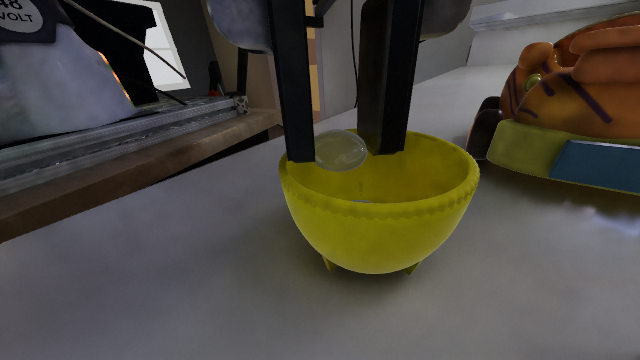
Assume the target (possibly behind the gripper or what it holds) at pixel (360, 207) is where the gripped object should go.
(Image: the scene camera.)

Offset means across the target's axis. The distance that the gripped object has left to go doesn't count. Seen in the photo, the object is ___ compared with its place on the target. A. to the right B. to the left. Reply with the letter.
B

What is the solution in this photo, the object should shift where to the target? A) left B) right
B

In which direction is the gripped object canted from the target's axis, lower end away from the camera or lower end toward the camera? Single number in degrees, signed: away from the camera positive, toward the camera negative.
+10

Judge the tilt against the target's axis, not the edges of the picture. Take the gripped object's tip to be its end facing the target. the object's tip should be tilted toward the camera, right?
yes

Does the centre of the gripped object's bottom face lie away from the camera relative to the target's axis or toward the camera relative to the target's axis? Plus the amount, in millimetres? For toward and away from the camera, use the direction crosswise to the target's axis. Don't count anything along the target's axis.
Toward, 3.9 mm

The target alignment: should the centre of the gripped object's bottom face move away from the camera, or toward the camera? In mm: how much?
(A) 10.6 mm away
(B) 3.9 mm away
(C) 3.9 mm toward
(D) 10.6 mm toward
B
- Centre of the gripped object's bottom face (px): (337, 156)
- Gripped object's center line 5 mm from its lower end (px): (337, 142)
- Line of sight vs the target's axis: 52°
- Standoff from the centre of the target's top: 24.0 mm
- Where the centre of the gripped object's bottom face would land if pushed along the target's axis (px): (338, 213)
